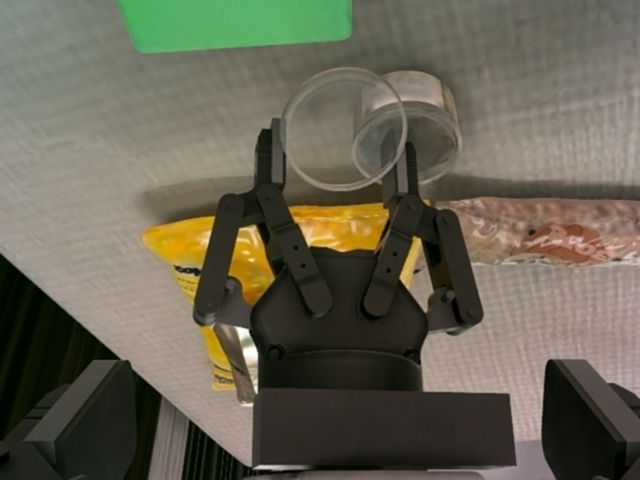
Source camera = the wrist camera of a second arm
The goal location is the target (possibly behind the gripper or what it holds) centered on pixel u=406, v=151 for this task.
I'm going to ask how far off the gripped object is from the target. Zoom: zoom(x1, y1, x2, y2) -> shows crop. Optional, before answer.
zoom(110, 0, 500, 390)
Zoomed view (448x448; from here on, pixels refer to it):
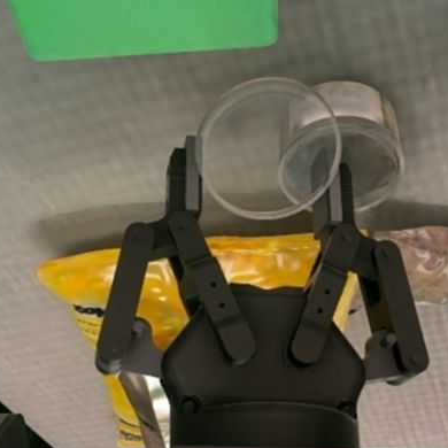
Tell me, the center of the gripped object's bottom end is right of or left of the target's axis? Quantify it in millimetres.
left, 31.9 mm
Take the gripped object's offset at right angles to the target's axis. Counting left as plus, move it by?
-31.9 mm
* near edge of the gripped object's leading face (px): [257, 77]
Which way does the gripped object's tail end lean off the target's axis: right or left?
right
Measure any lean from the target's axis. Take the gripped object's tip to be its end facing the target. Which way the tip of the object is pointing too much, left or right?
It points too much to the left.
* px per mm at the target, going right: 2.2
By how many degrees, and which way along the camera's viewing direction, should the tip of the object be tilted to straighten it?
20.2° toward the camera
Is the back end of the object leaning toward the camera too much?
Yes
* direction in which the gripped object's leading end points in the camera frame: [-0.13, -0.51, 0.85]
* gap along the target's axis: 12.1 mm
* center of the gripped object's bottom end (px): [267, 148]
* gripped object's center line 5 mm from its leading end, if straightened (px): [267, 156]
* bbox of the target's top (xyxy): [277, 126, 404, 216]
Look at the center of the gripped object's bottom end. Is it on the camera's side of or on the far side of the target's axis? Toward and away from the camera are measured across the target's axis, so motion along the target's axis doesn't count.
camera's side
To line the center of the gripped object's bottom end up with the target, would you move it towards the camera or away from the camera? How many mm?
away, 30.1 mm
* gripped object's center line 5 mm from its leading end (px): [269, 153]
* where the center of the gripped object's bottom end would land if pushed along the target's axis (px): [267, 129]
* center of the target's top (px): [340, 173]
